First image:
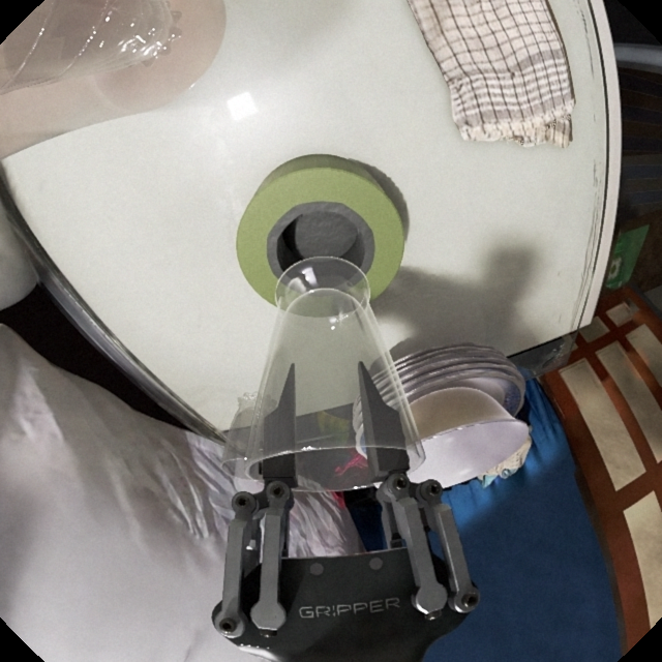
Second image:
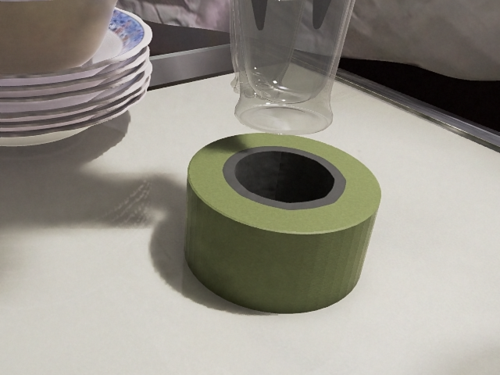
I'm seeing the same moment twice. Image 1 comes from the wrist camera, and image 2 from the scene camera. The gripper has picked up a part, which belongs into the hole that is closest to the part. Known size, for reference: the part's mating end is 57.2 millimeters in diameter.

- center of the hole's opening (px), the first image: (320, 252)
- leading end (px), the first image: (322, 292)
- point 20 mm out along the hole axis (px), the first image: (321, 267)
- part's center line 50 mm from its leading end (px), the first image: (327, 359)
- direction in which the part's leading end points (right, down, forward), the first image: [-0.07, -0.76, 0.65]
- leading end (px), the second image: (283, 119)
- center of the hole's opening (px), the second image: (284, 175)
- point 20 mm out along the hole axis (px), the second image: (289, 145)
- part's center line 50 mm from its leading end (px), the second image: (290, 31)
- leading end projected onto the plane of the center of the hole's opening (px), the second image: (276, 165)
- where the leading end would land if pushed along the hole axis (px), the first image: (321, 266)
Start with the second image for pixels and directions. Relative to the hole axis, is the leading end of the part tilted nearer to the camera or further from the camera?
nearer
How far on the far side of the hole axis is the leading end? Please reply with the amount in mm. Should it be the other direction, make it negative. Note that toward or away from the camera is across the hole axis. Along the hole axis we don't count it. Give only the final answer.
+10.1
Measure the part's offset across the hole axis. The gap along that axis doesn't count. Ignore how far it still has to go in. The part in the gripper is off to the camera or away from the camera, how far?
Away from the camera, 10.1 mm.
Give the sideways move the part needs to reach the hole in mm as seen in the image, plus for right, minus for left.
+5.5 mm
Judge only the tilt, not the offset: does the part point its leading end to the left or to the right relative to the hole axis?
right
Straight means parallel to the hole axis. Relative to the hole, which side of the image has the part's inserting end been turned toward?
Right
